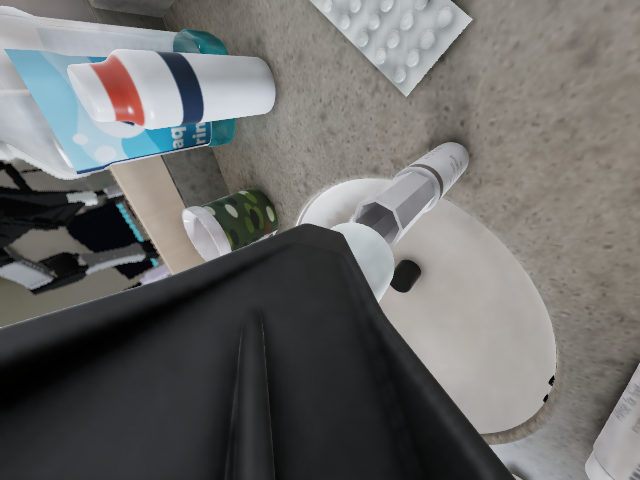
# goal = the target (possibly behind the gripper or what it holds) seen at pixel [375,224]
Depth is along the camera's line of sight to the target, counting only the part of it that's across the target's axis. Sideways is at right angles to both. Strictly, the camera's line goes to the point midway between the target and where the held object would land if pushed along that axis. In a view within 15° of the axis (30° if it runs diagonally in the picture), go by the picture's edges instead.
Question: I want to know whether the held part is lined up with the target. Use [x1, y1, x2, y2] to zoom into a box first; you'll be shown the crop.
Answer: [300, 160, 480, 340]
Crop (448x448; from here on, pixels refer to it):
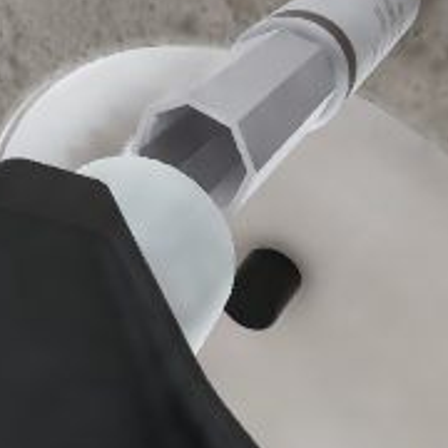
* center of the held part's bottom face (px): (141, 244)
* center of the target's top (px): (188, 161)
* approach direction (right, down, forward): [0.62, -0.46, 0.63]
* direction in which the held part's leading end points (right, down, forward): [0.53, -0.34, 0.78]
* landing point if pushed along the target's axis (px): (207, 180)
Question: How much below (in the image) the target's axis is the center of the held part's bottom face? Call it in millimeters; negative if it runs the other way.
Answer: +4.8
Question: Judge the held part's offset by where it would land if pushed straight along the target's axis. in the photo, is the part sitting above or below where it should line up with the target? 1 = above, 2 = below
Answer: 2
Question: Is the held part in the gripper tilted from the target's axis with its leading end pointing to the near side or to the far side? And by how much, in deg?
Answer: 12° to the far side
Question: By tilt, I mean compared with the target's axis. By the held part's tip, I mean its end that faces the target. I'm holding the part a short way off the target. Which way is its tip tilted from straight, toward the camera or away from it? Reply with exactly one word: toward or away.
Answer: away
